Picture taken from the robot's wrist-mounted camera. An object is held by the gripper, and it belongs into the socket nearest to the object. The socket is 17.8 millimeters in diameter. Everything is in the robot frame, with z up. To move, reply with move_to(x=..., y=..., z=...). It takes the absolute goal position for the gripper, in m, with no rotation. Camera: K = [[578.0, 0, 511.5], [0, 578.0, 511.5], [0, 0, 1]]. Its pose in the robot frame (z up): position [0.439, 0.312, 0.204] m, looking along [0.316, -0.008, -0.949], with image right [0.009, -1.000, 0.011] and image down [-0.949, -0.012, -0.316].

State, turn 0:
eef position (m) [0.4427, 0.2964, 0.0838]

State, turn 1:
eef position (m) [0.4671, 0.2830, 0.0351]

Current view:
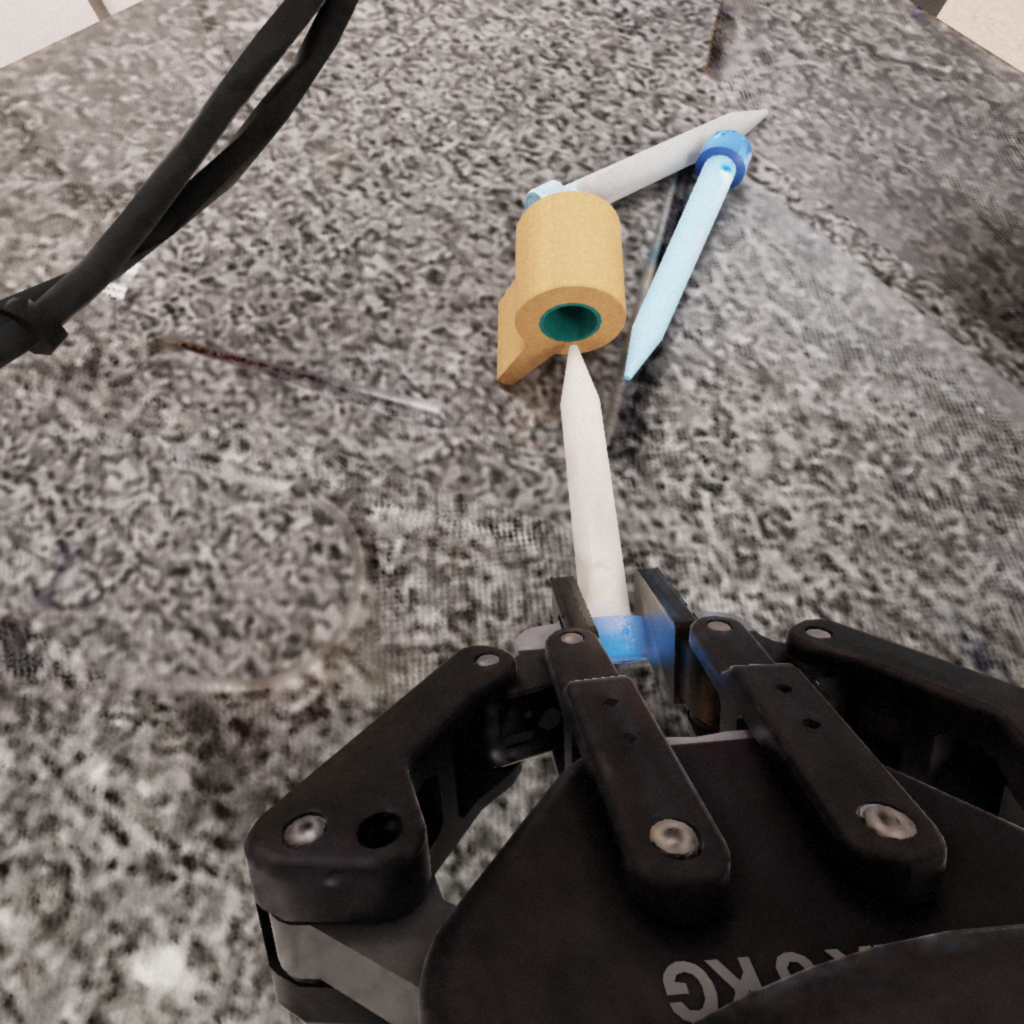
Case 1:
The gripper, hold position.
move_to(x=0.4671, y=0.2830, z=0.0351)
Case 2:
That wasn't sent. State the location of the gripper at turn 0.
[0.4427, 0.2964, 0.0838]
